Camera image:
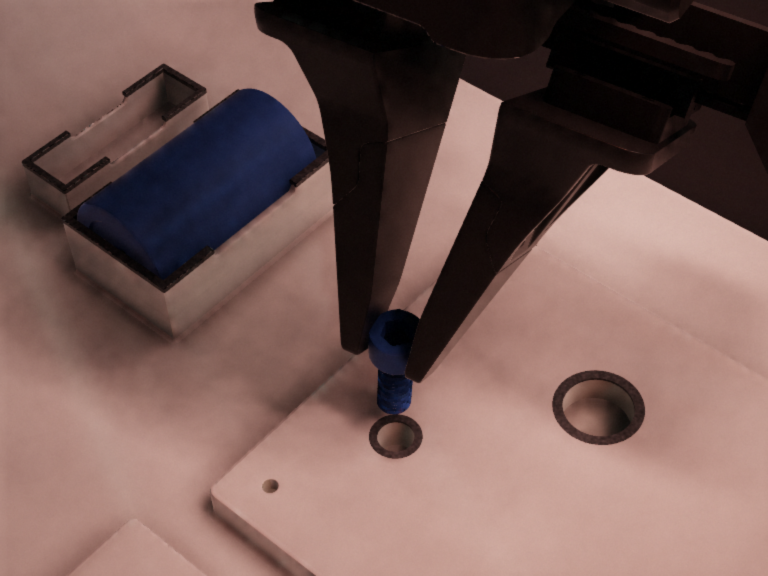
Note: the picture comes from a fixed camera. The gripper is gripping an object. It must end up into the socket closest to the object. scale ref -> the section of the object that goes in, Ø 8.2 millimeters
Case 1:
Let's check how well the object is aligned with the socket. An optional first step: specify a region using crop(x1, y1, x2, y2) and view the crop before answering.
crop(290, 270, 500, 480)
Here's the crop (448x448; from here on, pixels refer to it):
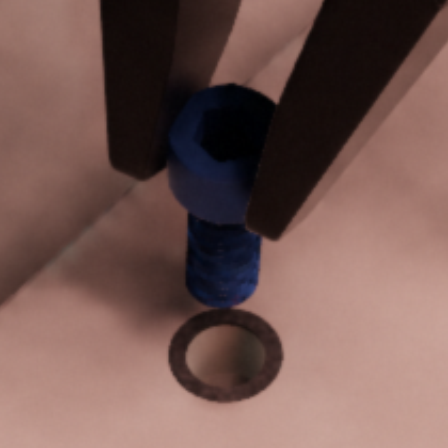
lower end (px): x=222, y=278
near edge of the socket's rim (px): x=226, y=387
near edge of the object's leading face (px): x=222, y=309
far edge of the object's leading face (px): x=221, y=247
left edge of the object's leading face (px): x=184, y=278
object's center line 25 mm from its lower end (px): x=228, y=146
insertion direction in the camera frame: [0.02, 0.66, 0.75]
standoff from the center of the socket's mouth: 4 mm
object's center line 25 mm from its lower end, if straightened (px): x=217, y=136
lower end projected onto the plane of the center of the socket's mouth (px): x=222, y=299

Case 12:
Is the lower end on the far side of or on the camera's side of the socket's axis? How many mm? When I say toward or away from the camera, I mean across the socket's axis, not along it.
far side, 7 mm

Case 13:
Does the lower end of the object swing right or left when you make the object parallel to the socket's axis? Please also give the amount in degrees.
right, 3°

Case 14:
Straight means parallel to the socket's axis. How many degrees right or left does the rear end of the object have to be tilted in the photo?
3° left.

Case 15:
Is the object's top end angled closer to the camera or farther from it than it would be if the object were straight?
It's angled closer to the camera.

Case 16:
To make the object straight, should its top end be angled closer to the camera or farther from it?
It should be angled farther from the camera.
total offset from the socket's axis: 7 mm
